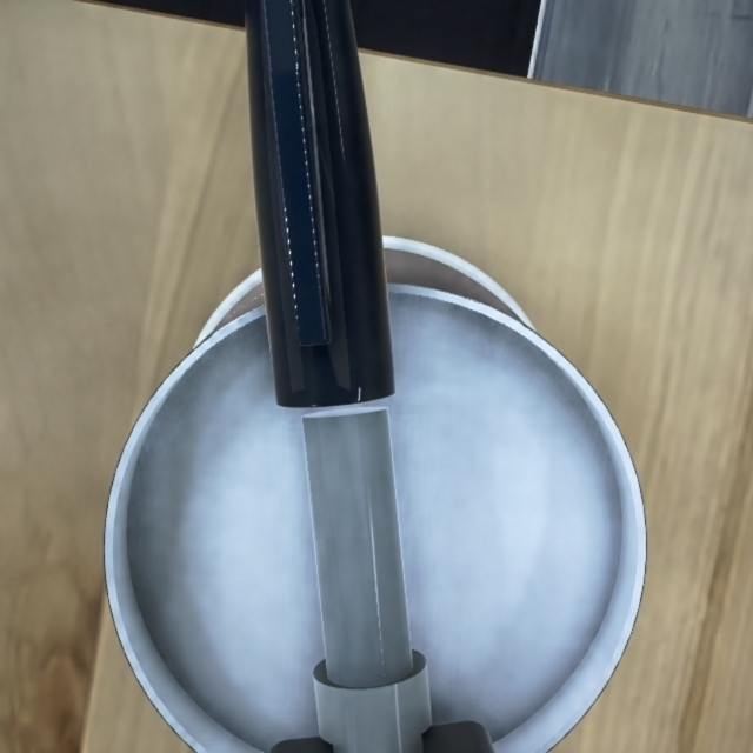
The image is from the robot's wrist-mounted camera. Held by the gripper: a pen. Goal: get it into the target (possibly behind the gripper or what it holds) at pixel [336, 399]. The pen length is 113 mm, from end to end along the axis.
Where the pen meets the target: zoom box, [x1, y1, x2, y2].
[170, 340, 560, 730]
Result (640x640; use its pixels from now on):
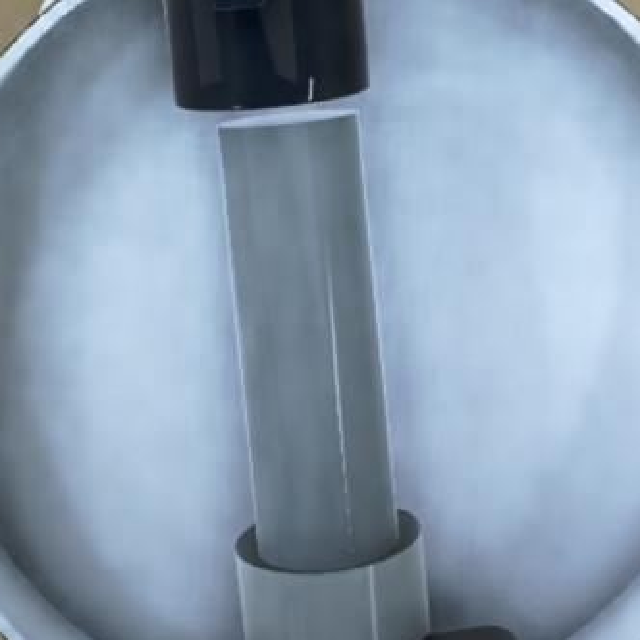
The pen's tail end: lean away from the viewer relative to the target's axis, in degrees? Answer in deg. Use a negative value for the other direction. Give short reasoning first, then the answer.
Leading end at (287, 118)
30 mm back along its center line: (333, 587)
If it were straight, that would be at (332, 580)
The difference has a component of 7.8 px toward the viewer
At about 6.86 px/mm, that's 7.8 / 6.86 = 1.1 mm
Its tail end leans asin(1.1 / 30) = 2° that way, so its leading end points away from the viewer
Answer: -2
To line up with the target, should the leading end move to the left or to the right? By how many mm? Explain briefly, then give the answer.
Leading end at (287, 118), target at (273, 98)
Gap along the axis ≈ 1.3 mm
Pushed straight in, it lands at (284, 97)
Its miss has a component of 11.2 px to the right
Scale that way ≈ 15.94 px/mm
Offset = 11.2 / 15.94 = 0.7 mm
Answer: 0.7 mm left
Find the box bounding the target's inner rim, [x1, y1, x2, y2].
[192, 87, 355, 110]
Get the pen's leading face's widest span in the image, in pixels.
143
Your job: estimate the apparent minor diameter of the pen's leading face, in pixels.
11
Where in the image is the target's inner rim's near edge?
(274, 106)
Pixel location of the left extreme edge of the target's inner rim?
(191, 106)
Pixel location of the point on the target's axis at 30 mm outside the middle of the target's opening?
(319, 561)
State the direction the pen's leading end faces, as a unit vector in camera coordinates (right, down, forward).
[-0.10, -0.99, -0.04]
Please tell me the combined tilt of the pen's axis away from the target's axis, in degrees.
2
